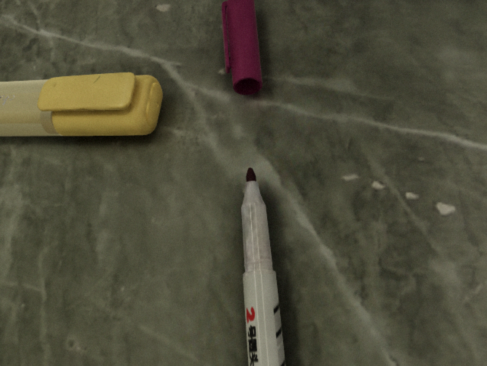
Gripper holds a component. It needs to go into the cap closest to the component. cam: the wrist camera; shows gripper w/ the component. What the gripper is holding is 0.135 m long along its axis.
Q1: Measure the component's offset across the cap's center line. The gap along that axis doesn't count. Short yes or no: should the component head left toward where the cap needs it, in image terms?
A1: No

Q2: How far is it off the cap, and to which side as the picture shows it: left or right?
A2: 1.8 mm to the left

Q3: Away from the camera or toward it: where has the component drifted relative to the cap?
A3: Toward it
